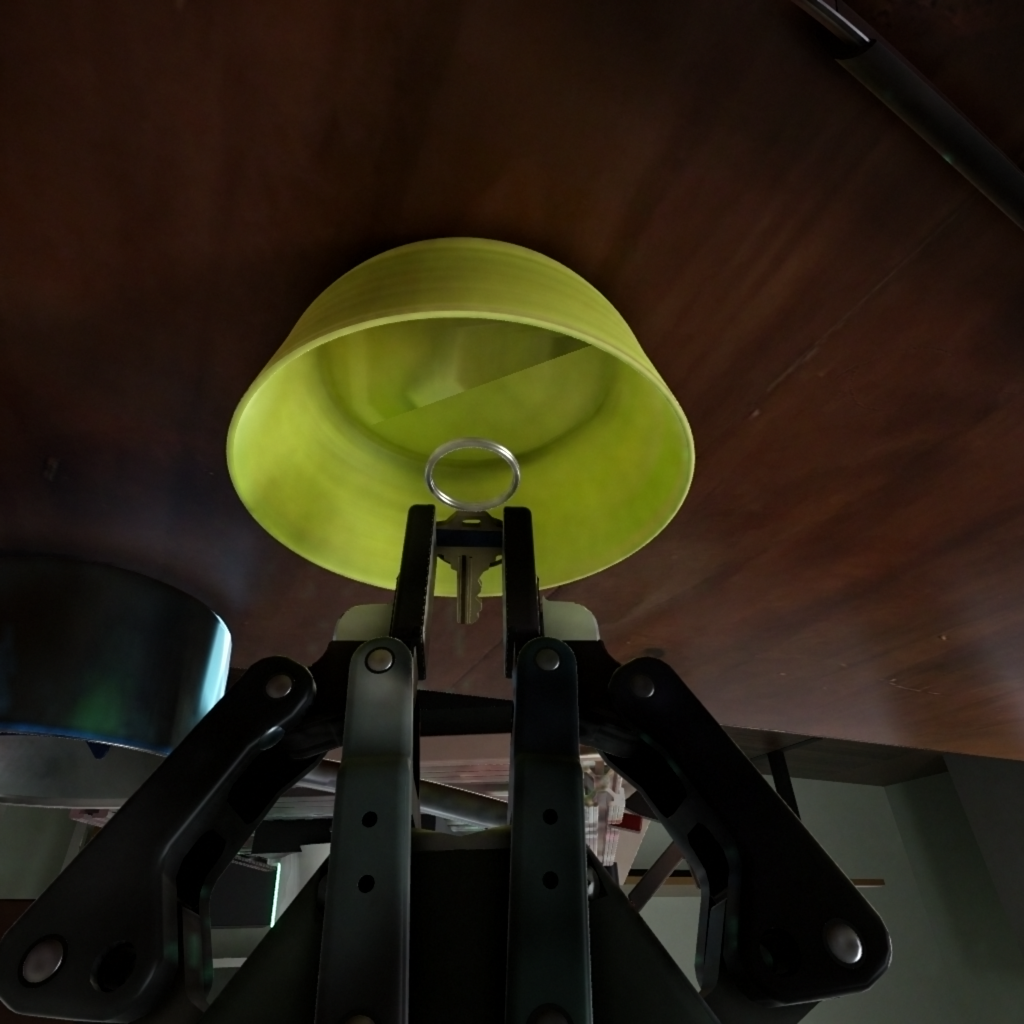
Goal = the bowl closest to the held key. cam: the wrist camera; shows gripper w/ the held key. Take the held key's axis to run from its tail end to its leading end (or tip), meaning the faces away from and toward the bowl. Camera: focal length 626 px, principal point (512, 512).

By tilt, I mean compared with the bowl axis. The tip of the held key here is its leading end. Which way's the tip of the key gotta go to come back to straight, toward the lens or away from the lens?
Toward
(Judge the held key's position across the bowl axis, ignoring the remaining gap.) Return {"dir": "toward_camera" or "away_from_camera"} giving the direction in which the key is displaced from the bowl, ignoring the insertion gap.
{"dir": "toward_camera"}
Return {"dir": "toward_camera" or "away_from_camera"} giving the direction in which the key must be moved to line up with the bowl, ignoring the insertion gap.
{"dir": "away_from_camera"}
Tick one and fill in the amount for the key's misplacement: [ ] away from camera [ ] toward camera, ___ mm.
Toward camera, 6.5 mm
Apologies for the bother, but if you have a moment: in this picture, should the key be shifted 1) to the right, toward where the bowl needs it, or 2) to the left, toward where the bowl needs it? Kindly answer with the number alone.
2
